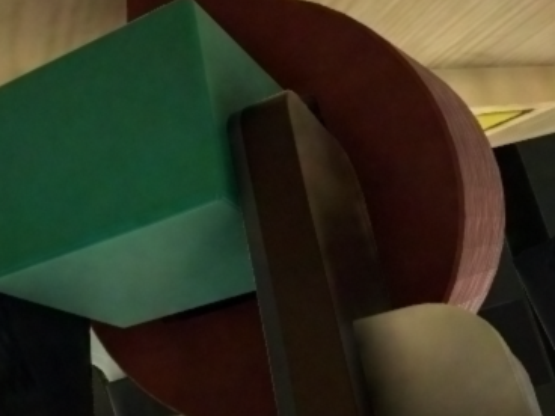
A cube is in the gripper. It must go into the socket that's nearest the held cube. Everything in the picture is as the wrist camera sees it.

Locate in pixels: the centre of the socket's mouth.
(234, 214)
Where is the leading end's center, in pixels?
(209, 219)
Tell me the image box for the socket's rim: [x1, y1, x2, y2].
[121, 90, 370, 326]
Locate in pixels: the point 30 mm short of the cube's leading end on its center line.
(84, 147)
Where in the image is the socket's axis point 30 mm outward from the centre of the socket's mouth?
(127, 213)
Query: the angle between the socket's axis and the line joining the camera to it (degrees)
25 degrees
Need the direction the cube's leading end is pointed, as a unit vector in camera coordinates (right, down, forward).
[0.52, 0.28, 0.80]
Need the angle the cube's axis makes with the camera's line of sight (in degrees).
33 degrees
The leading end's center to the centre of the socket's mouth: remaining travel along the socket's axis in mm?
8.6 mm
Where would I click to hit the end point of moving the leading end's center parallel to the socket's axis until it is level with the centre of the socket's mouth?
(235, 219)
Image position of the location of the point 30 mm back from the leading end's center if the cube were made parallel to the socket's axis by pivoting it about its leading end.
(86, 219)
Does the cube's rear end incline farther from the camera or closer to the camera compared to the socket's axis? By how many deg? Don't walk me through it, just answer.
farther, 2 degrees
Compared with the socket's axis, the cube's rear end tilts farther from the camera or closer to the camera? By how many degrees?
farther, 2 degrees
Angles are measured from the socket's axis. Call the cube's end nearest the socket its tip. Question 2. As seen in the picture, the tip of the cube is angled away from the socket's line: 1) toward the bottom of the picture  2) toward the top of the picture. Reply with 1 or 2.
1
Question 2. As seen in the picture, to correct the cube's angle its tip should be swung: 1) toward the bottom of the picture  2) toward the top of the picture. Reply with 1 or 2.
2
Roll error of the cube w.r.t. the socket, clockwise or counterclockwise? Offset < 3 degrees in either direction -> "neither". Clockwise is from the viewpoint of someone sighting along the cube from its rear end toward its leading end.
neither
